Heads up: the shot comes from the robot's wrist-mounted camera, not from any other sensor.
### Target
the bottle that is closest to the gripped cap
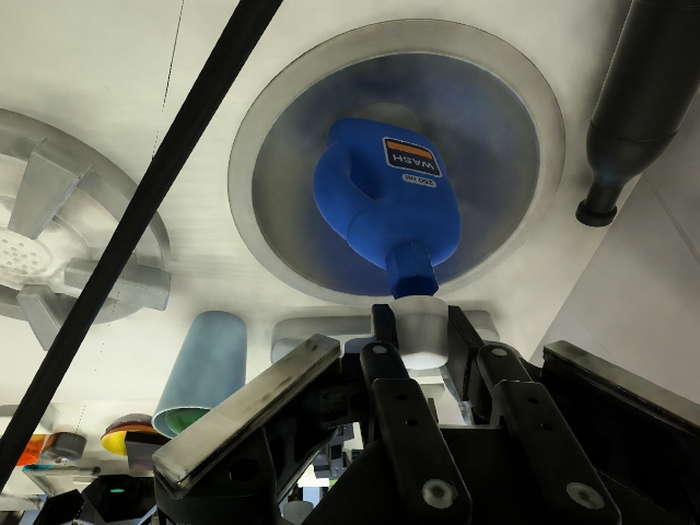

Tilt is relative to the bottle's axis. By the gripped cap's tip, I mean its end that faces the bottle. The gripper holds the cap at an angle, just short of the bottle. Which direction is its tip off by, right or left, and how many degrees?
Right, 9 degrees
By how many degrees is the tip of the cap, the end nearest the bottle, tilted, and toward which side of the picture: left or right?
9° to the right
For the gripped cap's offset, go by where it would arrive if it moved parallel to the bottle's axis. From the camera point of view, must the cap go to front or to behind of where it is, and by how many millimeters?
To front, 7.5 mm
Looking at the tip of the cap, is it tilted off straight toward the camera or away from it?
Toward
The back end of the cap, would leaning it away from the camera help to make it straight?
No
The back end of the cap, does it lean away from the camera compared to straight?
Yes
